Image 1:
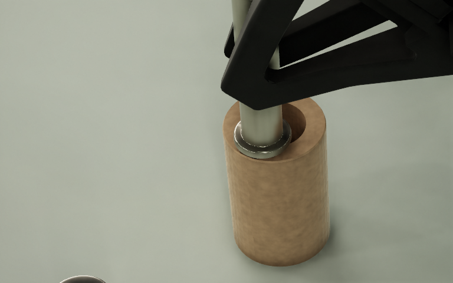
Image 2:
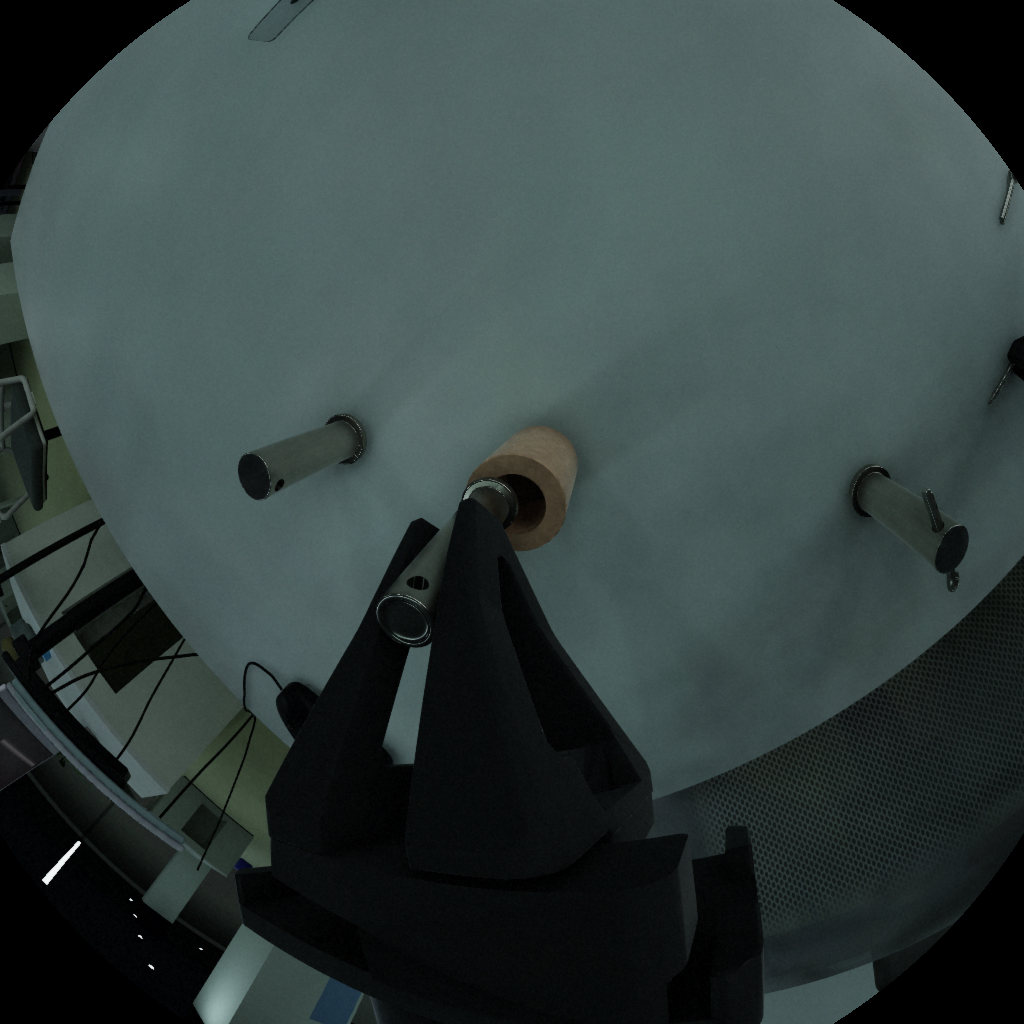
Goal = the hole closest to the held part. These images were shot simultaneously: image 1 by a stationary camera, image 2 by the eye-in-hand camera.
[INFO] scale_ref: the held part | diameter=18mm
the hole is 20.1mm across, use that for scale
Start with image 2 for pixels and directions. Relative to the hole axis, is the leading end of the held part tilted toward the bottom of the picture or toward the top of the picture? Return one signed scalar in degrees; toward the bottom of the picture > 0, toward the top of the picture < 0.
-0.7
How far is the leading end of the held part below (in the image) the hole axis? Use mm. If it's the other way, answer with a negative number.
0.0
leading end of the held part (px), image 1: (262, 138)
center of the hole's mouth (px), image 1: (274, 124)
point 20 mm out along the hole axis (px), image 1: (270, 77)
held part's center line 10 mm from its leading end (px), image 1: (261, 115)
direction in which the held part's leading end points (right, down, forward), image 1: [0.06, 0.69, 0.72]
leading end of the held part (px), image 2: (490, 503)
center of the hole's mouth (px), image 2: (513, 504)
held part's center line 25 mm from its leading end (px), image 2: (465, 537)
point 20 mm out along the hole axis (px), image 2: (498, 530)
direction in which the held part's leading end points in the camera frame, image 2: [0.21, -0.37, 0.90]
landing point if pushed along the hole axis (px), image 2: (491, 503)
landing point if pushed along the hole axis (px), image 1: (262, 139)
